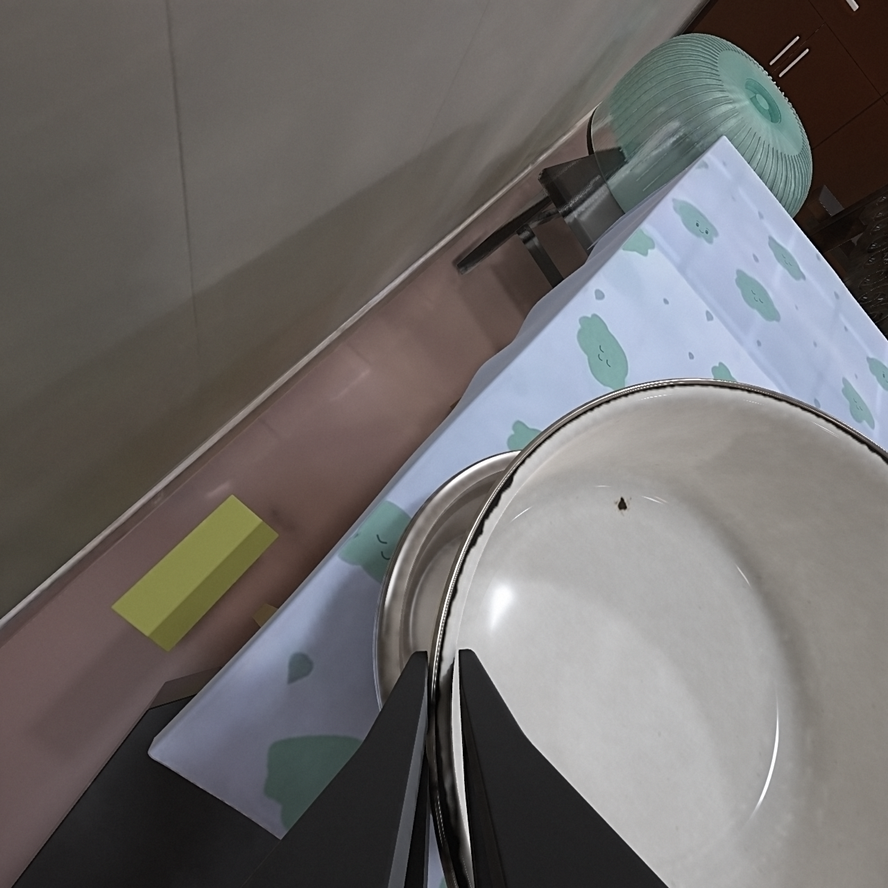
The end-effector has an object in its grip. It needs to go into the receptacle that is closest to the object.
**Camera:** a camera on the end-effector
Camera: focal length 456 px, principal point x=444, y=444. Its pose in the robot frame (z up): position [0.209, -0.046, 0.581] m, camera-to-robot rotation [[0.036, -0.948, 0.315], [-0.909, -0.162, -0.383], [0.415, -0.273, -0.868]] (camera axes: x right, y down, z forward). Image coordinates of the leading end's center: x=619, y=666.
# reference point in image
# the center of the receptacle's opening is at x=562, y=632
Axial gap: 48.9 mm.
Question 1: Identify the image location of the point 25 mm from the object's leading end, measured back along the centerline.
x=662, y=676
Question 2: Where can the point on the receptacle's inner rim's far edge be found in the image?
x=687, y=654
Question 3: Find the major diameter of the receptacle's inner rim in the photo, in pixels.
386
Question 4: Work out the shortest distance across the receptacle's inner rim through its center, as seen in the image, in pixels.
289
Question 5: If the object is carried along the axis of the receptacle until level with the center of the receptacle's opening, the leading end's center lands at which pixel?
x=539, y=650
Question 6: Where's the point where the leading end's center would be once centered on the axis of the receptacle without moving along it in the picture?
x=645, y=643
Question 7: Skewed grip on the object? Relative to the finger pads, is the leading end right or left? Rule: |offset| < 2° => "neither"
left
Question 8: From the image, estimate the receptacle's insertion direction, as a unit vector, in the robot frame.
[0.00, 0.00, -1.00]
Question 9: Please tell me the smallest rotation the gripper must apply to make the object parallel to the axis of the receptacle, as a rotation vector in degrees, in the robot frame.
[14, -2, 0]
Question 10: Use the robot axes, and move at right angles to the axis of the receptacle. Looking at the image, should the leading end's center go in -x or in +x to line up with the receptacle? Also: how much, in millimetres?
7.6 mm +x
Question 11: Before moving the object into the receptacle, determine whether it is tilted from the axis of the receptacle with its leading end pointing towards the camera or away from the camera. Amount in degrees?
14° away
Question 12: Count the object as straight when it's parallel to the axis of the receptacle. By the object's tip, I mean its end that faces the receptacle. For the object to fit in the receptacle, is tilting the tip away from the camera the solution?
No
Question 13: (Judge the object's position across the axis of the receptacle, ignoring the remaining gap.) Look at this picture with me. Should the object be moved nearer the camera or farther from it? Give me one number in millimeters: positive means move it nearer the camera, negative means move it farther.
-12.4 mm
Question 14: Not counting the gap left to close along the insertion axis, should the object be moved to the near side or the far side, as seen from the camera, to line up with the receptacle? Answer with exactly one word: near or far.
far
